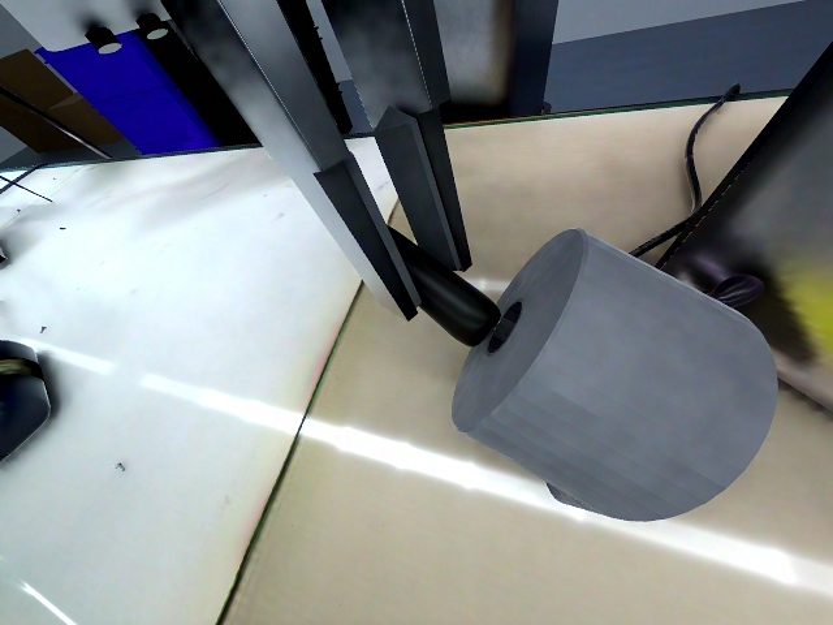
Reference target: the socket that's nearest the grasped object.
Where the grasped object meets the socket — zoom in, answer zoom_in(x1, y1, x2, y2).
zoom_in(330, 180, 560, 410)
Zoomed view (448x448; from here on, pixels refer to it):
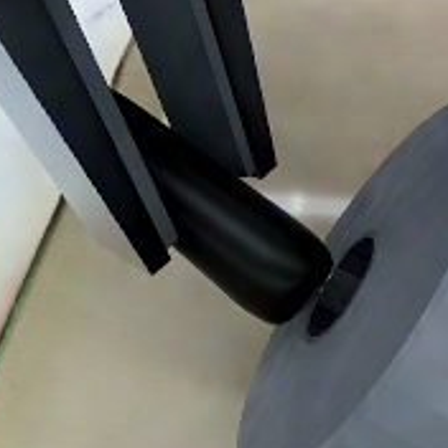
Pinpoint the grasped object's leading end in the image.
(309, 297)
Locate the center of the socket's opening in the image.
(339, 286)
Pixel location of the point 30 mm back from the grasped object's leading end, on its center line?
(166, 181)
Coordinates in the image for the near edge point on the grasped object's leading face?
(305, 293)
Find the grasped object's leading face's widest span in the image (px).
91 px
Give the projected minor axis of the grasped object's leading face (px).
11 px
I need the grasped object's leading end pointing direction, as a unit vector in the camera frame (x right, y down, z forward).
[0.70, 0.62, -0.36]
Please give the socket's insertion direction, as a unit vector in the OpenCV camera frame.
[0.87, 0.49, -0.05]
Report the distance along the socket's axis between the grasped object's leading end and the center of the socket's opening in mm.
2.7 mm
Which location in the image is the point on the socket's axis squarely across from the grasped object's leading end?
(322, 277)
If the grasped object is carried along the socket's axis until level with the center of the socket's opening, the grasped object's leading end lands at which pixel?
(325, 306)
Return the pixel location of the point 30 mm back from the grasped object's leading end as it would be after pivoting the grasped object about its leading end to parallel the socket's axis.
(131, 198)
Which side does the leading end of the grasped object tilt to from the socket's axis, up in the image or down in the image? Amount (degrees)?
down, 10 deg
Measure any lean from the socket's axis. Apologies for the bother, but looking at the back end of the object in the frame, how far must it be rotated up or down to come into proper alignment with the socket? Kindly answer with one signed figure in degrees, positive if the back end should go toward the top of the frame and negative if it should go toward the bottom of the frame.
-10°
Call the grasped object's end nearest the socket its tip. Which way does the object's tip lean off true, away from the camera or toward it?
Toward
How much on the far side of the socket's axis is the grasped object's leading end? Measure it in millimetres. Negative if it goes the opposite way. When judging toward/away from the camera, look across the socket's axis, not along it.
0.9
